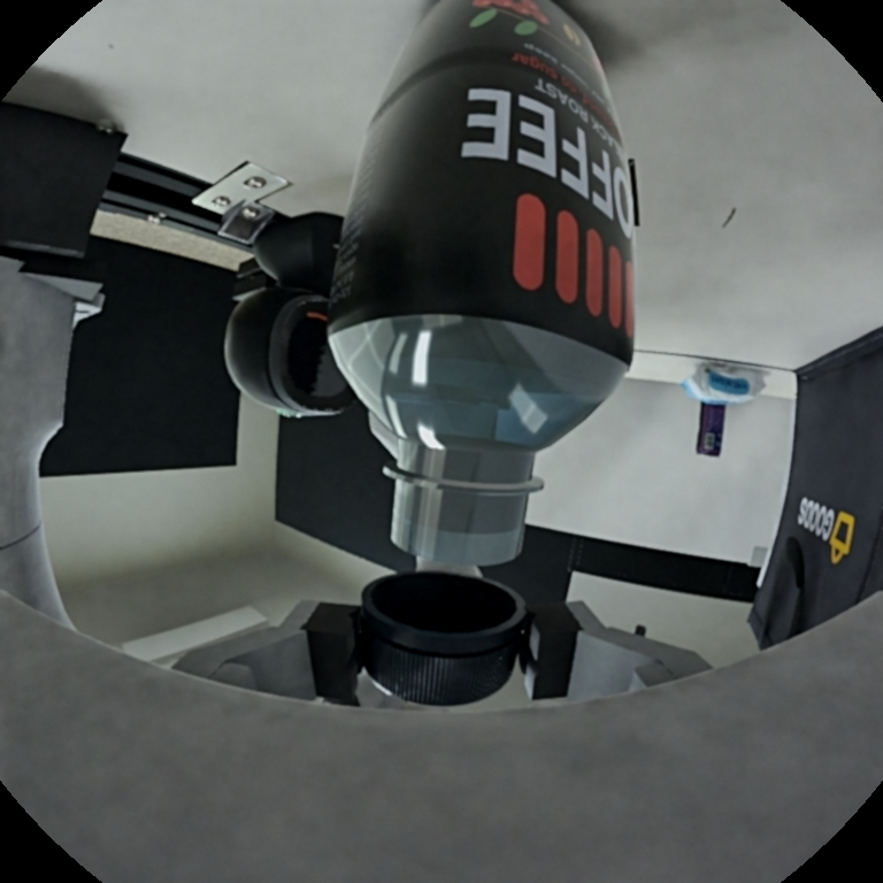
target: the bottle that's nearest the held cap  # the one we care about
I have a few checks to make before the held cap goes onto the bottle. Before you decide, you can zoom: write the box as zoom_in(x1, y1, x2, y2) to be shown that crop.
zoom_in(300, 420, 560, 680)
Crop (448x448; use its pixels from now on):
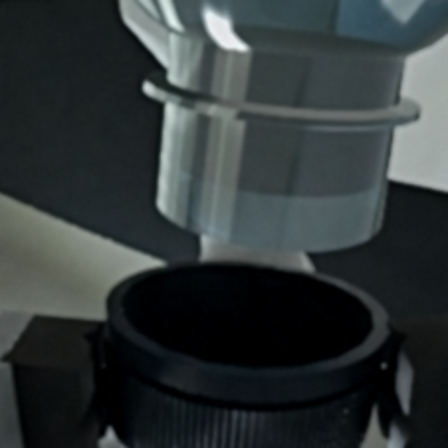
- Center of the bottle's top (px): (269, 207)
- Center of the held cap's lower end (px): (248, 306)
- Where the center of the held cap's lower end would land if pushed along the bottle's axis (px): (257, 229)
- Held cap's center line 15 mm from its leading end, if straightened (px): (237, 393)

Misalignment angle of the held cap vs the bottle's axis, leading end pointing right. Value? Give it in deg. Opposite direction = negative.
-2

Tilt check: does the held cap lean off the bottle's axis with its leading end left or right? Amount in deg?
Left, 2°

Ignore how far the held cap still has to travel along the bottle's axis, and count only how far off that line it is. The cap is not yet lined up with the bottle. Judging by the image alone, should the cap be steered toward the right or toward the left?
Toward the right

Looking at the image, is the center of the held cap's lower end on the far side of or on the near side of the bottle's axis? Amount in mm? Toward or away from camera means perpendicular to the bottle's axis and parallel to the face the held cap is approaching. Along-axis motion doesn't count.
Near side, 10 mm

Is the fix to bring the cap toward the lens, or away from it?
Away from the lens, 10 mm.

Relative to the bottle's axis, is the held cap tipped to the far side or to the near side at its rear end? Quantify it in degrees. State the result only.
Near side, 4°

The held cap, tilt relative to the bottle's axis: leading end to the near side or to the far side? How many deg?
Far side, 4°
